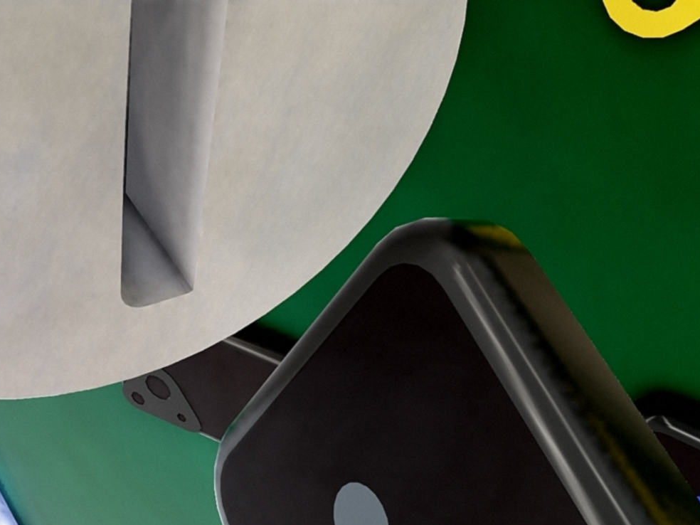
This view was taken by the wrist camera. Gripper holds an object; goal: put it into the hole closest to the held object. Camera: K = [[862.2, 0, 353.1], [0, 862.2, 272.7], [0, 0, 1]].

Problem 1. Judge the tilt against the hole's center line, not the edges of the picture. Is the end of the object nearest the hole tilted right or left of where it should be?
right
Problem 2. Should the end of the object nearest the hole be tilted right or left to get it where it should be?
left
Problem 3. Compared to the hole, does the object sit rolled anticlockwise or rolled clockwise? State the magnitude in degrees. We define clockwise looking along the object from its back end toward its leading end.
Clockwise, 14°
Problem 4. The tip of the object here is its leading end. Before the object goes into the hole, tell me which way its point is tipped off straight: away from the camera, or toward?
Toward
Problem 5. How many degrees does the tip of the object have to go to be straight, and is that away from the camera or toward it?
6°, away from the camera
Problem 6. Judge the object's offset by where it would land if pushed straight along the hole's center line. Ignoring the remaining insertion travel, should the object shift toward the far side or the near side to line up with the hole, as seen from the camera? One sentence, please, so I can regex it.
It should shift toward the near side.
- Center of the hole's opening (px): (170,136)
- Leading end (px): (313,339)
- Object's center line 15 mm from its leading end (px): (383,475)
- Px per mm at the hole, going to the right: 10.0
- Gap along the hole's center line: 22 mm
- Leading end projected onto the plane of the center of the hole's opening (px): (206,199)
